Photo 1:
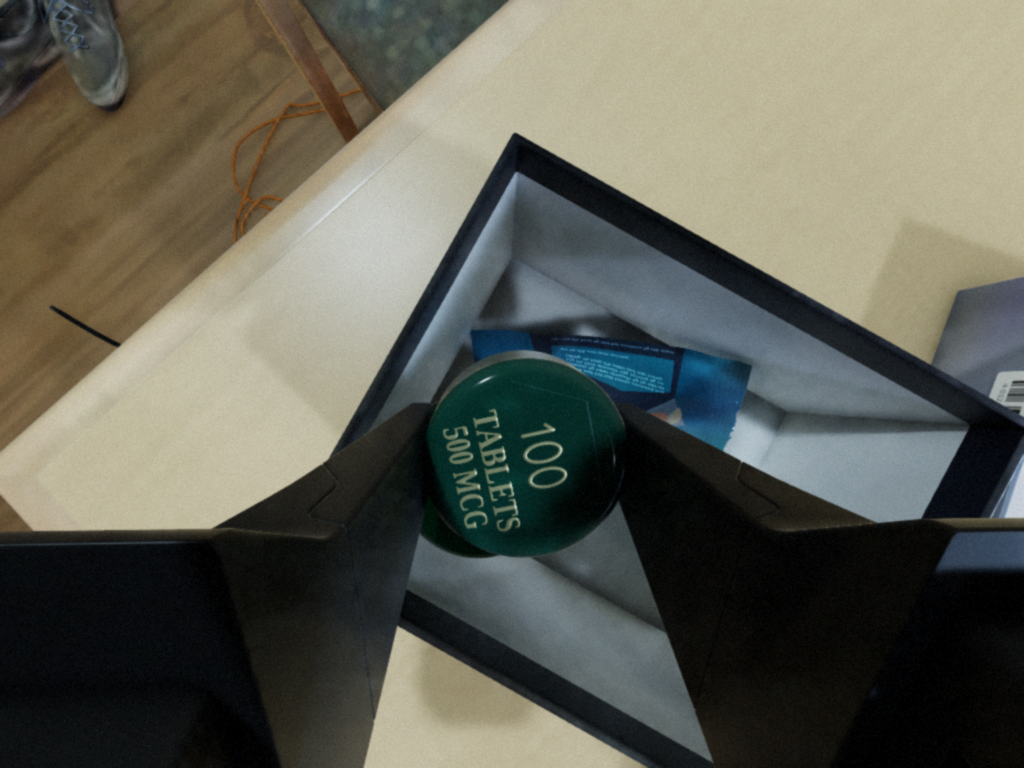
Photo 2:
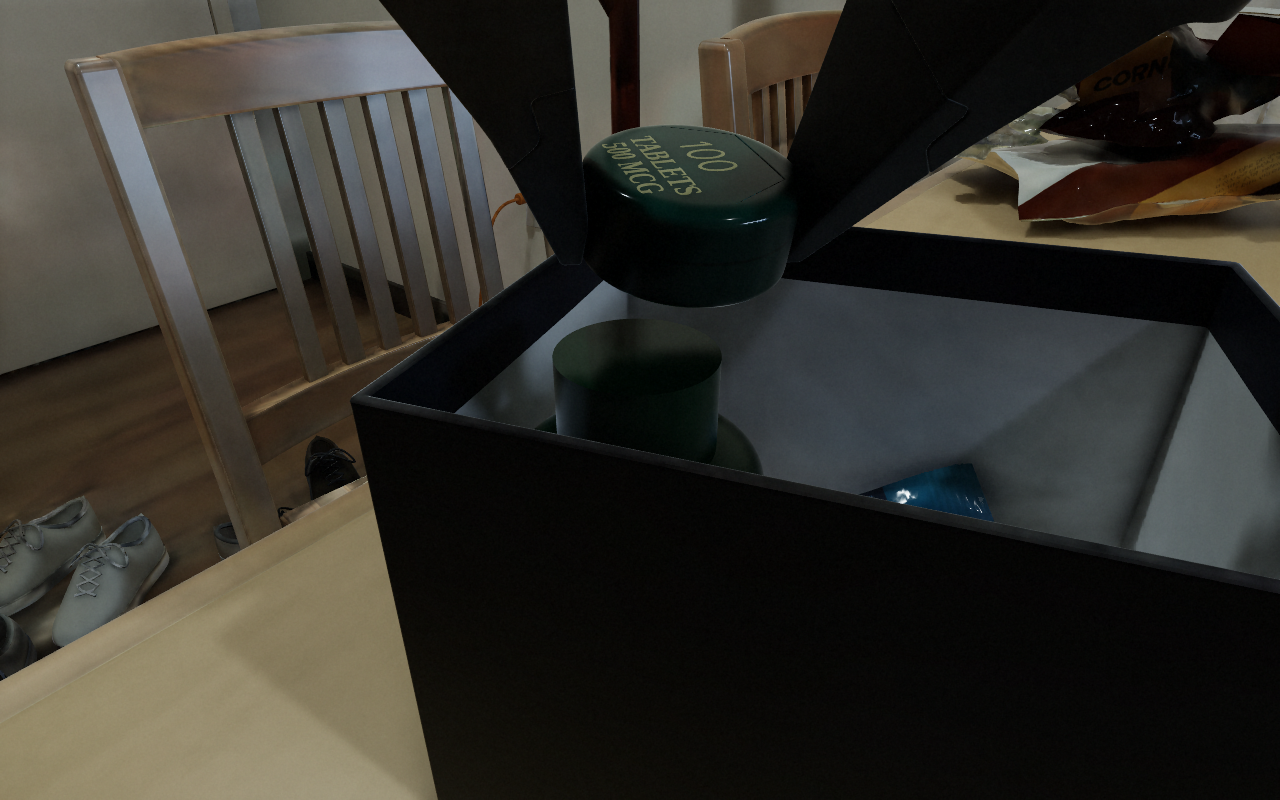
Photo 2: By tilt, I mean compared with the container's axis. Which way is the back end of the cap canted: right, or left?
It's canted right.
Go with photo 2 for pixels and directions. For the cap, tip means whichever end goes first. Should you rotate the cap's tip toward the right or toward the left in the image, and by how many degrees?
Toward the right, 4°
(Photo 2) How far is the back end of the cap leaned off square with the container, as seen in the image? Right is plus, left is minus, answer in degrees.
4°
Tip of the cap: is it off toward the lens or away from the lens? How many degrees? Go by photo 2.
Away from the lens, 10°
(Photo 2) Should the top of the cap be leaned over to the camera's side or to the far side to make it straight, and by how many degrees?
To the far side, 10 degrees.
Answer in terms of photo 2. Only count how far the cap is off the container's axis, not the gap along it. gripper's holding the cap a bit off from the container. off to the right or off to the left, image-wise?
to the right
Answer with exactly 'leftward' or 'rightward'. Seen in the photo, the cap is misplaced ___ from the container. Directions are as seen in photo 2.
rightward
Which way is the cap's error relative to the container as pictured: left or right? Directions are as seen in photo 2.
Right
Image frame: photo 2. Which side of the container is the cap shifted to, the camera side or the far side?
The far side, 16.8 mm.
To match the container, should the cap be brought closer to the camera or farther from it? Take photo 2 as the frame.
Closer
